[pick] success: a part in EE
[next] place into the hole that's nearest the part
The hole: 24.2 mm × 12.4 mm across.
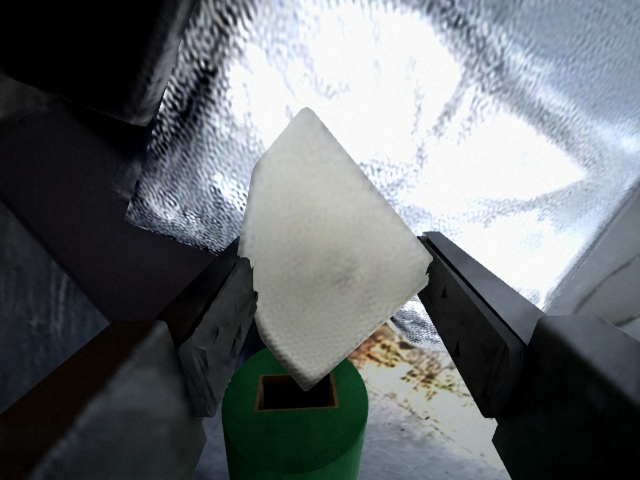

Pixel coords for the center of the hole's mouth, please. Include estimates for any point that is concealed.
[297, 390]
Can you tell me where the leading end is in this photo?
[307, 374]
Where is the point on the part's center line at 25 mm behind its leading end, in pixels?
[310, 313]
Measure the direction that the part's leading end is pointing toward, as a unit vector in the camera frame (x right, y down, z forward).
[-0.05, 0.91, 0.40]
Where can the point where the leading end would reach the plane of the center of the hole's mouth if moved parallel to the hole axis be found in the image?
[306, 391]
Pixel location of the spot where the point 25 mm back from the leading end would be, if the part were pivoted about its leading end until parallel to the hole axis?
[309, 310]
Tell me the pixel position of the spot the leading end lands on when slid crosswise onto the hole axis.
[297, 374]
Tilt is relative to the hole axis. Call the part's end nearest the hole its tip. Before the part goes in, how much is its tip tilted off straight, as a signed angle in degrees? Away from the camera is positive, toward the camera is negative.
+3°
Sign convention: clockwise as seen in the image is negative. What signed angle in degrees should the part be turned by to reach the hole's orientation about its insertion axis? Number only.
7
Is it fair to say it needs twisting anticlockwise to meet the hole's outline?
Yes
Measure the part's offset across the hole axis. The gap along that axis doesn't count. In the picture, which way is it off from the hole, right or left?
right
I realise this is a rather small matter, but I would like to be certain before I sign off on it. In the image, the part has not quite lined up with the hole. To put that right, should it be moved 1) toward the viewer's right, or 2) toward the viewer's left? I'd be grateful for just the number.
2
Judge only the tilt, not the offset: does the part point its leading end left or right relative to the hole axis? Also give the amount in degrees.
0°
